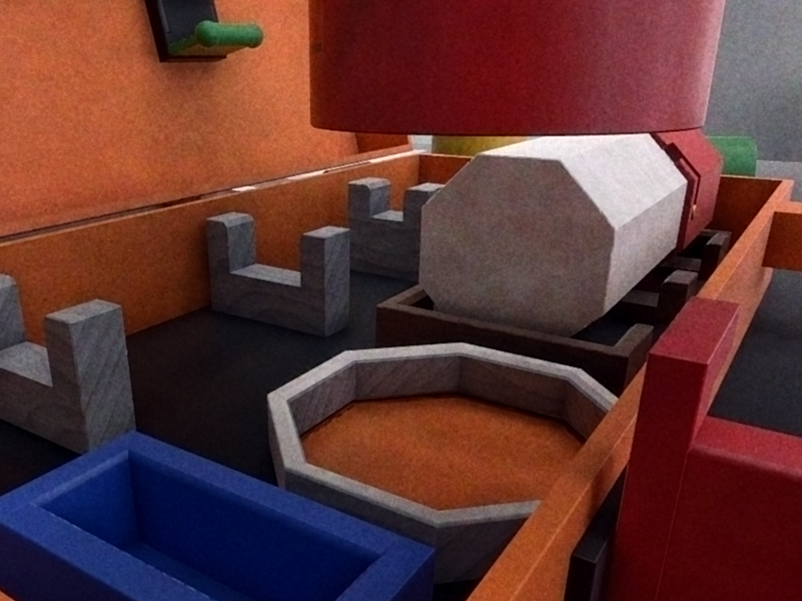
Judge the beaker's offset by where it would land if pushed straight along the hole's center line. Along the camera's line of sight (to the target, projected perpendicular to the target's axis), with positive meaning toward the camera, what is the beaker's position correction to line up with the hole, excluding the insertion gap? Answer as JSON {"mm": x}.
{"mm": -5.1}

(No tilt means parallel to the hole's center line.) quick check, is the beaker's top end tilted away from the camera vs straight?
yes

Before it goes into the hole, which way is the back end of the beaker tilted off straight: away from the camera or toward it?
The back end is tilted 2° away from the camera.

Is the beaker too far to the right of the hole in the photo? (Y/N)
Y

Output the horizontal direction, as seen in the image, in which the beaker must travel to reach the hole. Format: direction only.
left

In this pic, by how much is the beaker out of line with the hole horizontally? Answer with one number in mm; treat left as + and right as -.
-3.5 mm
